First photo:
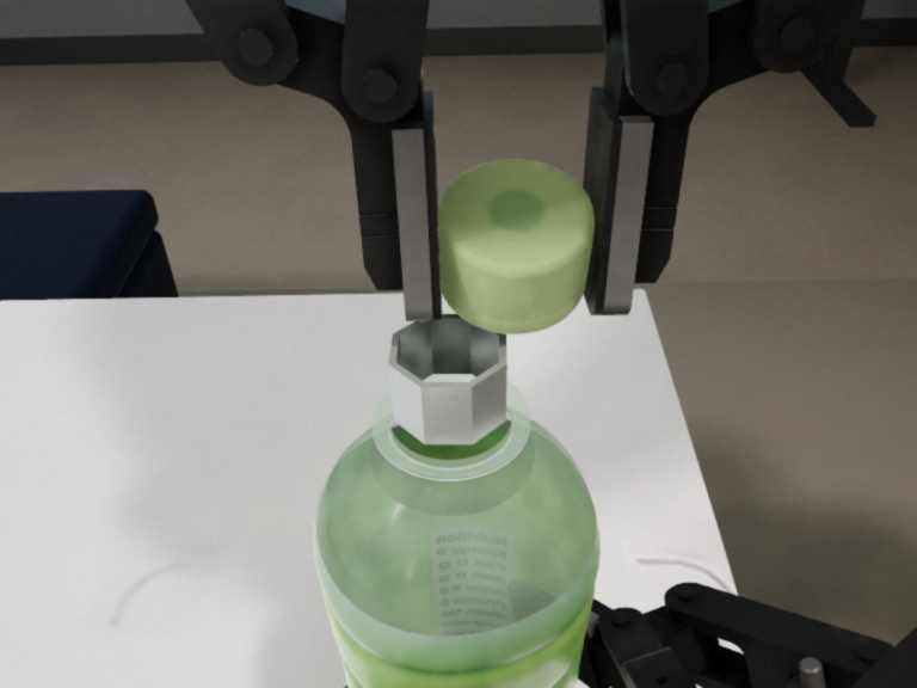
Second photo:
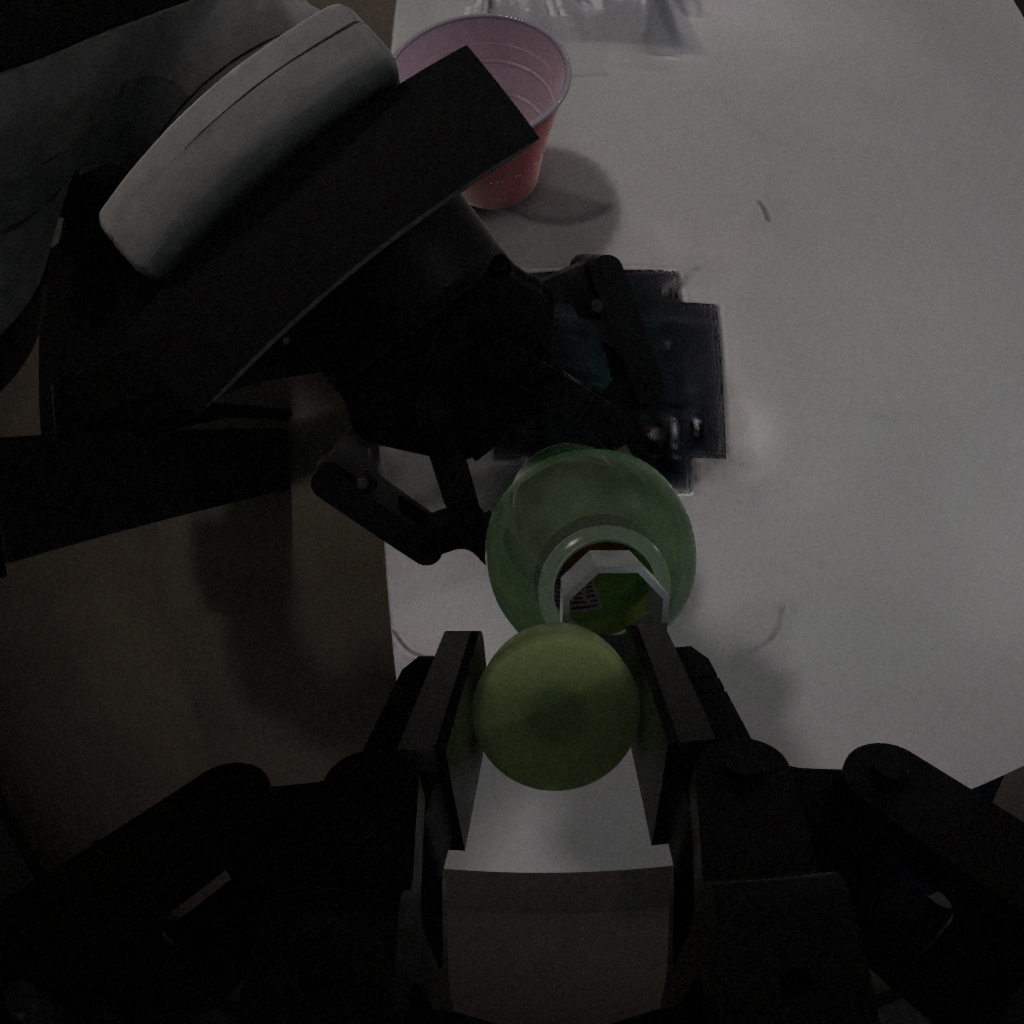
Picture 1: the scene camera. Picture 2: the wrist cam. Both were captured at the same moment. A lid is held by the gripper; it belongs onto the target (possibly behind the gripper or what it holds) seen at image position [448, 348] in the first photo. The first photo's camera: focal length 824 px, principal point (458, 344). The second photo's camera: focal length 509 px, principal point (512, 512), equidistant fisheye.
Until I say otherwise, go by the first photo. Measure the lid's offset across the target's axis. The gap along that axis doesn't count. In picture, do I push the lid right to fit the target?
No
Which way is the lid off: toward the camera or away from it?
Away from the camera, 13.2 mm.
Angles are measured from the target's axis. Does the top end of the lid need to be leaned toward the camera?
No
